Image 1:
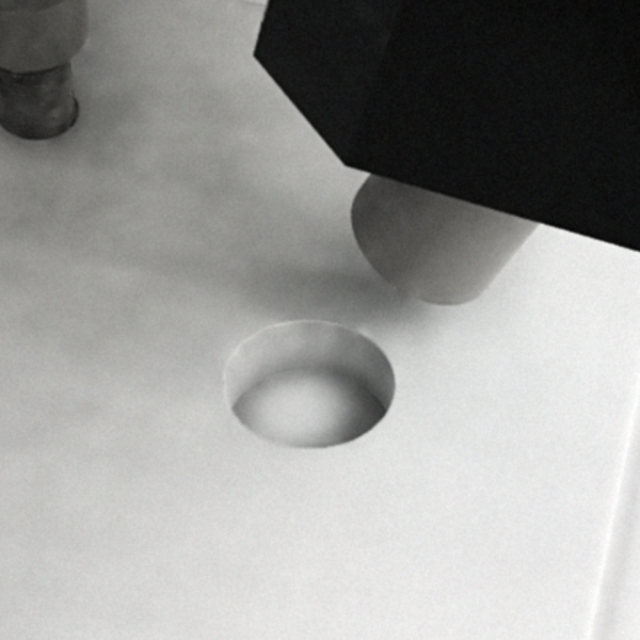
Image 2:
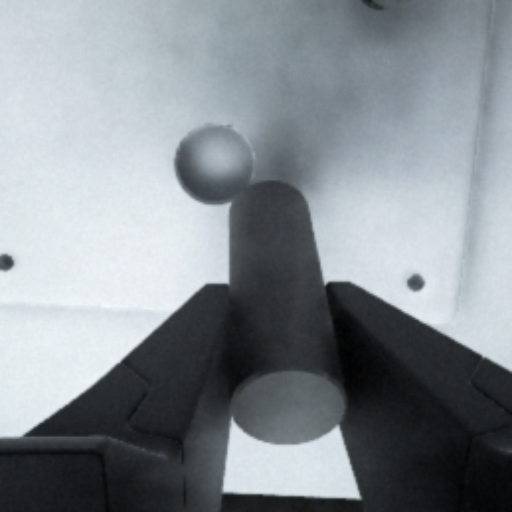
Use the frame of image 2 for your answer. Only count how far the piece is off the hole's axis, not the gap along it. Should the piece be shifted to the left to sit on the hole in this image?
Yes

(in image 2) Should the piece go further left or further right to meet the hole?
left

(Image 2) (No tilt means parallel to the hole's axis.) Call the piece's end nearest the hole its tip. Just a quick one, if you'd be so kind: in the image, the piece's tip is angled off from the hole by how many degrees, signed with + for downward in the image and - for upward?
-25°

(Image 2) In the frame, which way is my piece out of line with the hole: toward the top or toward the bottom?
bottom

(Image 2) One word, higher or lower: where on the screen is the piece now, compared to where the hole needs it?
lower

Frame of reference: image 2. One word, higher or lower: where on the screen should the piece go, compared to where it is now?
higher
